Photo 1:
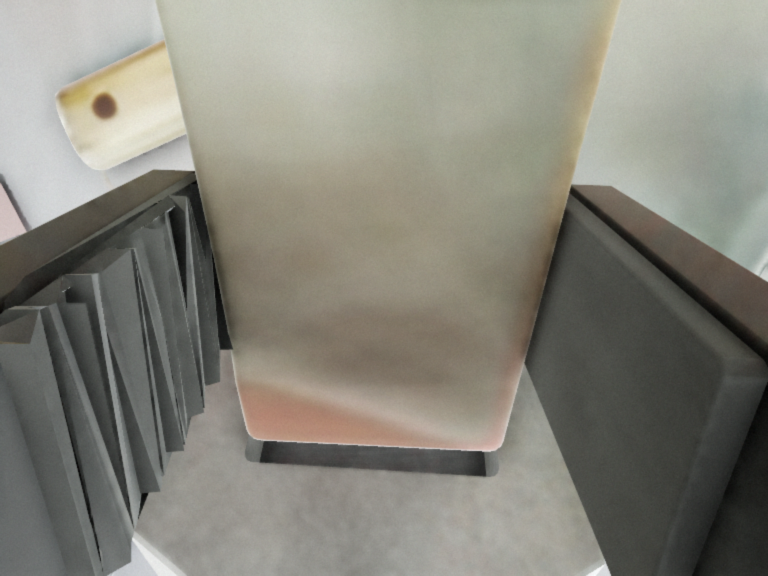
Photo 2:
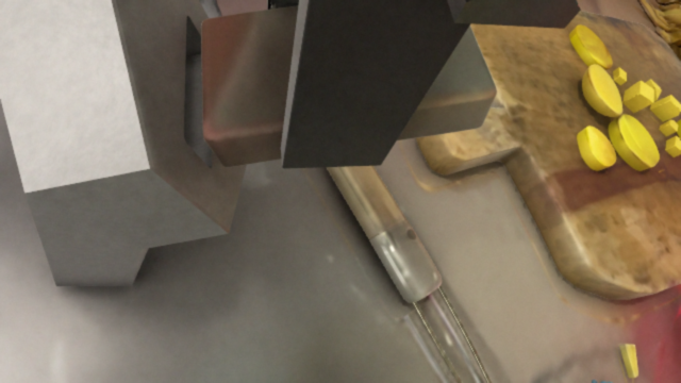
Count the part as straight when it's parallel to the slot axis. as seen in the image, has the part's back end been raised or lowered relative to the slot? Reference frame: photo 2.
it's been lowered.
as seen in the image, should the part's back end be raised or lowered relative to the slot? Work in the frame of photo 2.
it should be raised.
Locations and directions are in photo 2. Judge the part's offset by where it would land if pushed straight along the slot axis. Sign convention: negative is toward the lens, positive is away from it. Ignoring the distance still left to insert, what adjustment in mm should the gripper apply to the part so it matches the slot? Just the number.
-1.1
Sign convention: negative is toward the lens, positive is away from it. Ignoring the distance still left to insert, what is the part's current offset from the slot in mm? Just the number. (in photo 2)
1.1
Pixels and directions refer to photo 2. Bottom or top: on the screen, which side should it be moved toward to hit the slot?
top
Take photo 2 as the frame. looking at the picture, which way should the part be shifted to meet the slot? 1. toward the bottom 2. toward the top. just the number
2
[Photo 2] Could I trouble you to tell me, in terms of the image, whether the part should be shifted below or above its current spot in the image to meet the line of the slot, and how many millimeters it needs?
Above, 1.2 mm
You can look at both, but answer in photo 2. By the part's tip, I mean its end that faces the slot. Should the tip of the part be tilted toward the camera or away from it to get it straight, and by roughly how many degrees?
Away from the camera, 3°
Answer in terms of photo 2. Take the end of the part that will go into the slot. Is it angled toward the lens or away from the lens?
Toward the lens
